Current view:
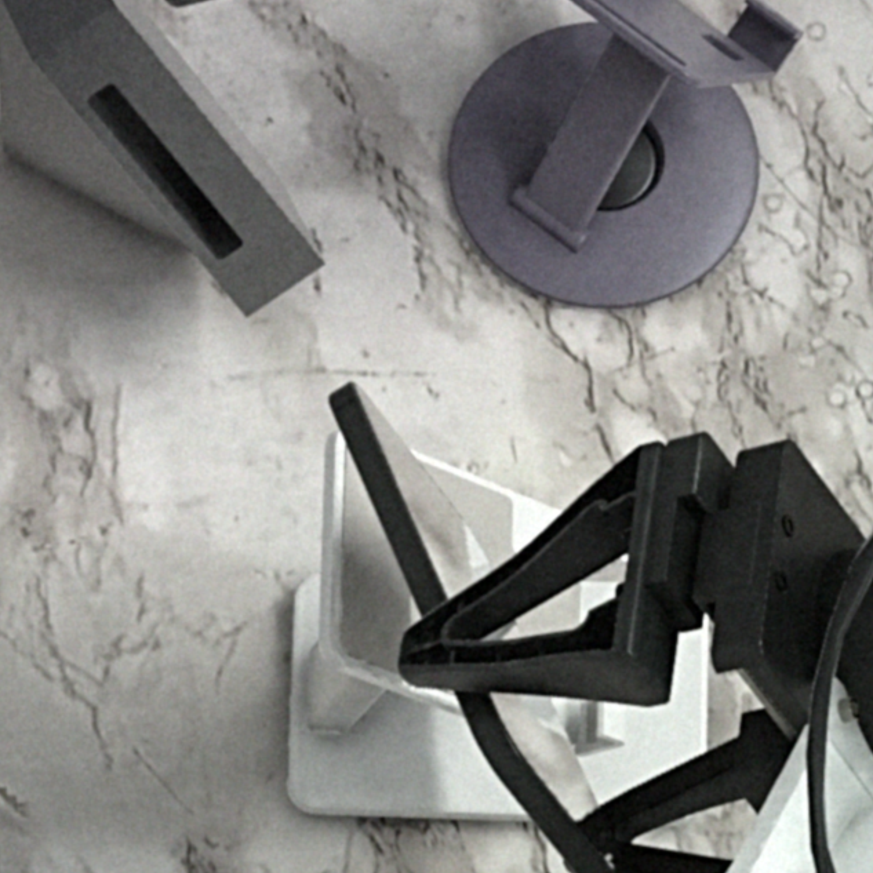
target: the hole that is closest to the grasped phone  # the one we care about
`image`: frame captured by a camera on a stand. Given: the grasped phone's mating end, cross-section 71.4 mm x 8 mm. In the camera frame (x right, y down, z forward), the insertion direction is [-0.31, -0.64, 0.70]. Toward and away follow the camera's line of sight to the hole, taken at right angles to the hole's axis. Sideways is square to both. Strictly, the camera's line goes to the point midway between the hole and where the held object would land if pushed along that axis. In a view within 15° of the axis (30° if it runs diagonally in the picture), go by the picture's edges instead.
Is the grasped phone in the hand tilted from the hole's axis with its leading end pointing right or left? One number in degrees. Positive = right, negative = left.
3
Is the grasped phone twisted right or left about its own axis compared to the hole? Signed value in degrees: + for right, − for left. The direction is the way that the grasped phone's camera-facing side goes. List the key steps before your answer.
Across its leading end, its midline runs from (384, 466) to (411, 450)
Matched to the hole, that would run from (385, 466) to (411, 449)
So it's rolled about 1° right
Final answer: 1
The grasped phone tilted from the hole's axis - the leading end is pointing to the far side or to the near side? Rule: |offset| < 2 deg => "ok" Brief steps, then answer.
Leading end at (398, 458)
50 mm back along its center line: (452, 582)
If it were straight, that would be at (466, 586)
The difference has a component of 8.8 px to the near side
At about 2.9 px/mm, that's 8.8 / 2.9 = 3.0 mm
Its back end leans asin(3.0 / 50) = 3° that way, so its leading end points to the far side
Final answer: far side
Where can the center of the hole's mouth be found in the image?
(166, 173)
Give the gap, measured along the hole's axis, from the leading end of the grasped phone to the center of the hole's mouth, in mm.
130.4 mm
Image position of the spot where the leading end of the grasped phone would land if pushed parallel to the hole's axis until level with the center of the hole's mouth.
(234, 149)
